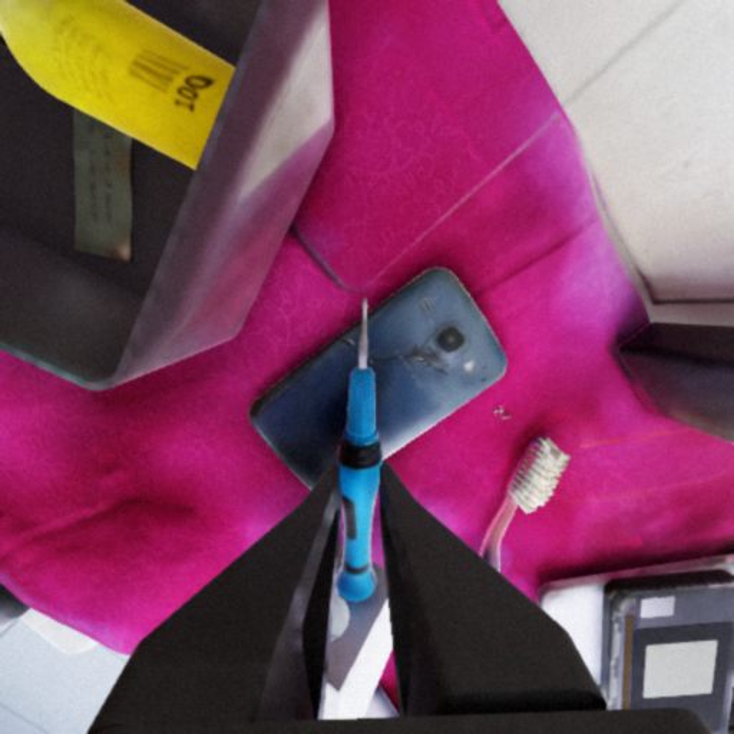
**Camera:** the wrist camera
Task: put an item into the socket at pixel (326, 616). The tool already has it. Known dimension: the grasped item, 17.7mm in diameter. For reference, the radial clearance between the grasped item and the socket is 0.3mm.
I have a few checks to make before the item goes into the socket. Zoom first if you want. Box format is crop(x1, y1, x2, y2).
crop(250, 440, 510, 700)
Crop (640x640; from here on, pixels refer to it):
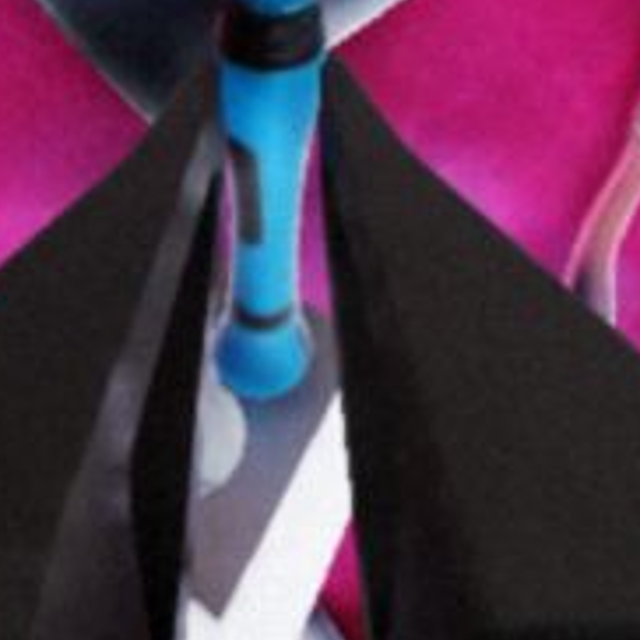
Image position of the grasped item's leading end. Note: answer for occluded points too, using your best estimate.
(261, 349)
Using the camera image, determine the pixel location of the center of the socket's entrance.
(188, 434)
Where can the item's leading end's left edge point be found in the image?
(211, 351)
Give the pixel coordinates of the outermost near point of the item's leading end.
(263, 402)
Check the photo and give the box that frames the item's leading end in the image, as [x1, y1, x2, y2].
[211, 302, 311, 402]
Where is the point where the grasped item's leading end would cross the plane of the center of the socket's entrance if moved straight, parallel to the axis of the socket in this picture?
(261, 369)
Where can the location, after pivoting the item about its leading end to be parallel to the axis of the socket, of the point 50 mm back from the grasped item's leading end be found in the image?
(266, 98)
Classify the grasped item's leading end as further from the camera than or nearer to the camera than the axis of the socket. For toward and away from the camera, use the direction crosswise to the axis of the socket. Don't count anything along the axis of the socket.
Further
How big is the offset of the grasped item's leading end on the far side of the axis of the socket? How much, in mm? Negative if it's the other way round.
10.1
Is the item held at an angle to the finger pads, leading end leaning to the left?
Yes
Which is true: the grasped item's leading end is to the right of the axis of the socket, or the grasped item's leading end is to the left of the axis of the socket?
Right
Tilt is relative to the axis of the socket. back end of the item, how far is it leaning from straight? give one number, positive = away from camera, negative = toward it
-3°
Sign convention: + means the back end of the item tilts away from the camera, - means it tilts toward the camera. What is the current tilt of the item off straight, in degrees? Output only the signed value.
-3
